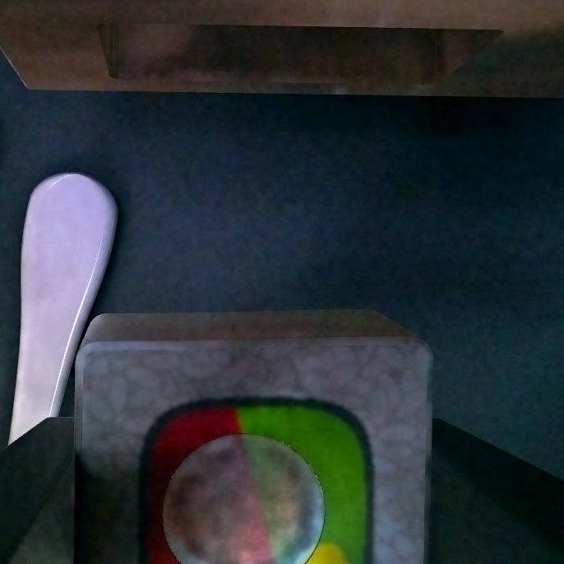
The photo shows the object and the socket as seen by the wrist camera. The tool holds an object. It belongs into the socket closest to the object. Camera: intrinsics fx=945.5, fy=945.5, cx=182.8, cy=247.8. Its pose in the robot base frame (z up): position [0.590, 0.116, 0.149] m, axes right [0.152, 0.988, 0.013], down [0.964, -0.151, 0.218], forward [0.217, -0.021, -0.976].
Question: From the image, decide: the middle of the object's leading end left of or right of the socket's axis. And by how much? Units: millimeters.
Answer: left, 4 mm

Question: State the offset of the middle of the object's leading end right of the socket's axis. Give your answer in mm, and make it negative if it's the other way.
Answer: -4

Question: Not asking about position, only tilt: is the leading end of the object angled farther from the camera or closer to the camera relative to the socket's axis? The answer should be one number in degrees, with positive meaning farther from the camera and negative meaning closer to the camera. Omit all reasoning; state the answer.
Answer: -7

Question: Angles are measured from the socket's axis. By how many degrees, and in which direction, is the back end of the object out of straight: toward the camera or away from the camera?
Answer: 7°, away from the camera

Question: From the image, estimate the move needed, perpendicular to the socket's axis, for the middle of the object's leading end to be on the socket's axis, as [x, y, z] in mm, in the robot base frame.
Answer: [-1.5, 3.7, 7.7]

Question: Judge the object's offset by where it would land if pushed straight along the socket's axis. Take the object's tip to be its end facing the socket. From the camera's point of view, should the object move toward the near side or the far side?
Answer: Toward the near side.

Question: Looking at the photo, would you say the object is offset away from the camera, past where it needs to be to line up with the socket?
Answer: Yes

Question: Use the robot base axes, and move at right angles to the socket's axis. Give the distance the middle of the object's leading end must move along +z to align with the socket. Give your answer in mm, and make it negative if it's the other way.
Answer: 8

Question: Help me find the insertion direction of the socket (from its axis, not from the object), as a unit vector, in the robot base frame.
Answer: [-0.95, 0.16, -0.27]

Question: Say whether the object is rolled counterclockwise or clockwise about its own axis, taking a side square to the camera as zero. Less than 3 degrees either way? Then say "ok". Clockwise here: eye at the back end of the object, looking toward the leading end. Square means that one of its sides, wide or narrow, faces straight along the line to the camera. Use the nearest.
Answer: clockwise

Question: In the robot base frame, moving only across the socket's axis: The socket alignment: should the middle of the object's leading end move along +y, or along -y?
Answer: +y

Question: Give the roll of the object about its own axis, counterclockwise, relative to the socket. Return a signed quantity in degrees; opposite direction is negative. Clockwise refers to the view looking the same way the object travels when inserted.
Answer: -1

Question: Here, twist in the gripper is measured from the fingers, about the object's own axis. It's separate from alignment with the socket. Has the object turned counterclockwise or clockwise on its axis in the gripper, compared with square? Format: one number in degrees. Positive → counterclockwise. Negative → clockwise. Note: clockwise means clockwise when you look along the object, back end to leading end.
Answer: 0

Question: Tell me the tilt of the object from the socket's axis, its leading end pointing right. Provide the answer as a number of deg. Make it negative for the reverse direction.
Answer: 0

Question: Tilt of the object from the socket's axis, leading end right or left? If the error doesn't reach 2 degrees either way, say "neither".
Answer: neither

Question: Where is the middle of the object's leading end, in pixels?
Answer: (246, 321)

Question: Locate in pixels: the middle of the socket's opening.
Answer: (286, 57)

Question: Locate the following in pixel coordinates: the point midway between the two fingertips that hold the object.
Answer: (227, 461)

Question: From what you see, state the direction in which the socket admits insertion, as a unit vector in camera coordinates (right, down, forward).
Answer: [0.01, -1.00, 0.05]

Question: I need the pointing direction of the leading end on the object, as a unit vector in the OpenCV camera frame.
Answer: [0.00, -1.00, -0.07]

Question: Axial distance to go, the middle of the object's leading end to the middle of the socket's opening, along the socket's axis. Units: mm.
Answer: 28 mm

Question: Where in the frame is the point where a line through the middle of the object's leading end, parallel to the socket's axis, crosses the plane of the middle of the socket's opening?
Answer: (248, 74)

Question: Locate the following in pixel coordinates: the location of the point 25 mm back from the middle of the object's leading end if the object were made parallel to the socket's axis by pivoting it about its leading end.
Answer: (244, 545)
